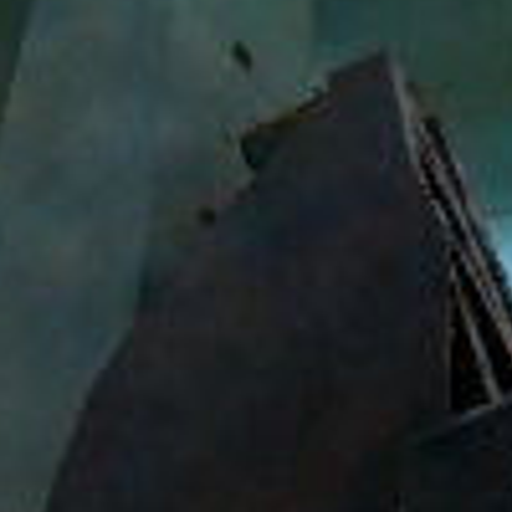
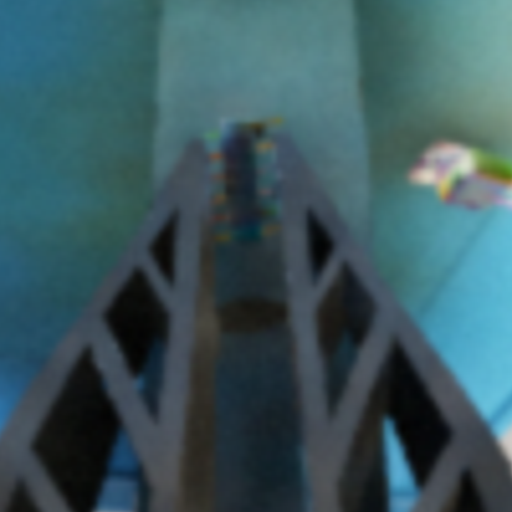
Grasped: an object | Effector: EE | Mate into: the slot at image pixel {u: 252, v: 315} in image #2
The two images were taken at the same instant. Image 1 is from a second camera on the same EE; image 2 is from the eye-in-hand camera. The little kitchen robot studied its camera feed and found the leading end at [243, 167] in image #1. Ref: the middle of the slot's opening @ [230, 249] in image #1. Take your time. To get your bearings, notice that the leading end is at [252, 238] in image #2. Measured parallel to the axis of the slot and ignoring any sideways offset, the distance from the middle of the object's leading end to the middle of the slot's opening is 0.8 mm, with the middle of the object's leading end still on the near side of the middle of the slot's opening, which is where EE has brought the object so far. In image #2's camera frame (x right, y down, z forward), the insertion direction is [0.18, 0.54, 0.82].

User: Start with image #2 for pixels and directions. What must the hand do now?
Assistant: Tilt the object's rear end 5° left and 7° towards the camera, pivoting on its leading end. Shift the object 1.6 mm left and 9.0 mm towards the camera. Then push it straight in.
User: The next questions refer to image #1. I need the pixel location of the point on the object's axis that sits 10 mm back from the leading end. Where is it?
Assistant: [343, 117]
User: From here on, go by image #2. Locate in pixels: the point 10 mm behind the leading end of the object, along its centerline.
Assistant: [247, 173]
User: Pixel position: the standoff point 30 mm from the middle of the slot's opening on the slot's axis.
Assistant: [213, 137]
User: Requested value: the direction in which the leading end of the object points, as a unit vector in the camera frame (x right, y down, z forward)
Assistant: [0.11, 0.65, 0.75]
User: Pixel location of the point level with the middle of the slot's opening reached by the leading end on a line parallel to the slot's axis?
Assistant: [252, 242]
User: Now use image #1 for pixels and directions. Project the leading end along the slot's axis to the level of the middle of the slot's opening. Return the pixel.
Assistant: [235, 170]
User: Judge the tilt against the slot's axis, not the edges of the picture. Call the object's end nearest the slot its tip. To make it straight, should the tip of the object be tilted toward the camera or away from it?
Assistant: The tip should be tilted 8° away from the camera.
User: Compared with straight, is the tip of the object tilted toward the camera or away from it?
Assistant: The tip is tilted 8° toward the camera.
